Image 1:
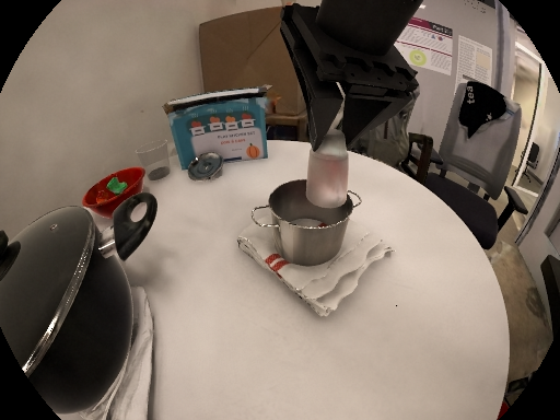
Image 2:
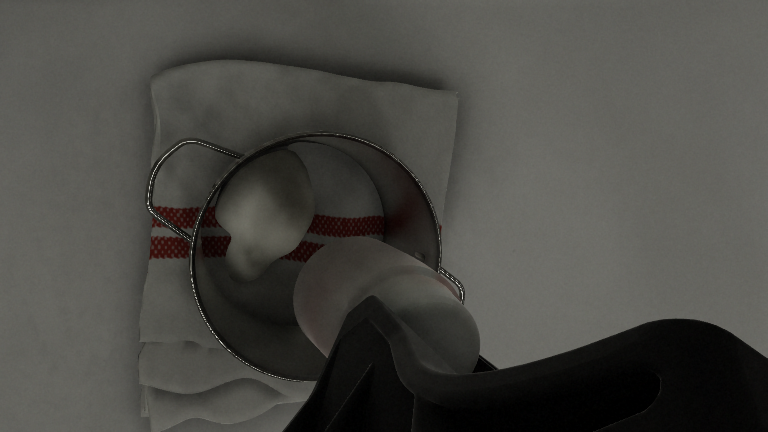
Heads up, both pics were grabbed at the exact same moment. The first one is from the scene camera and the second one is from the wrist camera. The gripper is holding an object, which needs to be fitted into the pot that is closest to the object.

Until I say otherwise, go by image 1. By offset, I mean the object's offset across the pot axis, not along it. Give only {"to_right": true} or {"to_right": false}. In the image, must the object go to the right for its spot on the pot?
{"to_right": false}

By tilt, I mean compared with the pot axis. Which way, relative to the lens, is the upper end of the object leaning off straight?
Toward the lens
